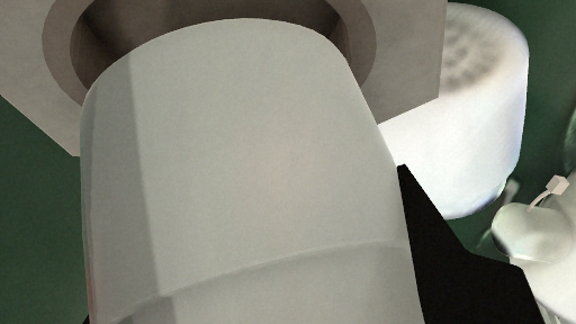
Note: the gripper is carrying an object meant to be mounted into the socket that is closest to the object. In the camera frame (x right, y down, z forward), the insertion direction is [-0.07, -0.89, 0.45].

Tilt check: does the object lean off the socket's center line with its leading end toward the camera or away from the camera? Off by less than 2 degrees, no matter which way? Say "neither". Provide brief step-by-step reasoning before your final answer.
If it were straight, the object would be seen about 56° from end-on
It's seen about 60° from end-on
Its back end leans 60 - 56 = 4° away from the camera, so its leading end points toward the camera
Answer: toward

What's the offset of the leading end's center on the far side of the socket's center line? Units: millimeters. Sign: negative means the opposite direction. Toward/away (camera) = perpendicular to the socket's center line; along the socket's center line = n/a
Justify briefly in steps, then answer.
Leading end at (216, 93), socket at (215, 67)
Gap along the axis ≈ 6.4 mm
Pushed straight in, it lands at (215, 67)
Its miss has a component of 0.2 px away from the camera
Scale that way ≈ 2.82 px/mm
Offset = 0.2 / 2.82 = 0.1 mm
Answer: 0.1

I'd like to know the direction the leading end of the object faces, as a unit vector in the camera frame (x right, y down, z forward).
[-0.26, -0.89, 0.37]

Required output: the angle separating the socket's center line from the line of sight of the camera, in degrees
54

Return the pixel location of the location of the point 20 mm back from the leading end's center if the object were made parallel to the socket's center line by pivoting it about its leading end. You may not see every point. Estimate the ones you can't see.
(218, 181)

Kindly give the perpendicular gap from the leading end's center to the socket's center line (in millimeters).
0.1
